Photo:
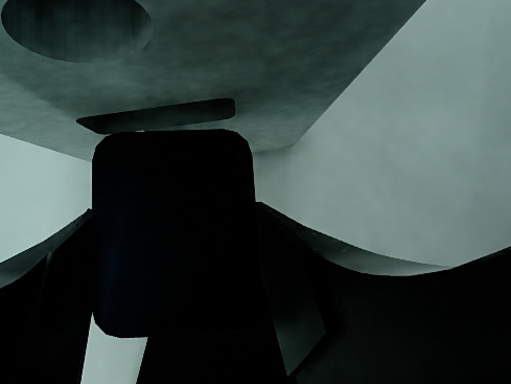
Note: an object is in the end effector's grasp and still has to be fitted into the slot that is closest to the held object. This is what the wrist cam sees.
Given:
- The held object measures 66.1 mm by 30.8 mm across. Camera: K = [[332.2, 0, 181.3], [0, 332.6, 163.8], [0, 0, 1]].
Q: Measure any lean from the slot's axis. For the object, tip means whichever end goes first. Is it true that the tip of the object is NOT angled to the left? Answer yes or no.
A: yes
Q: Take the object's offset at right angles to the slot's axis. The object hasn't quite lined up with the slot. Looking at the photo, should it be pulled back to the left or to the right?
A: It should be pulled back to the left.
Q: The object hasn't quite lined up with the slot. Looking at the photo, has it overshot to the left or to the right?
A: It has overshot to the right.
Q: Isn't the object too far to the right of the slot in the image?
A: Yes
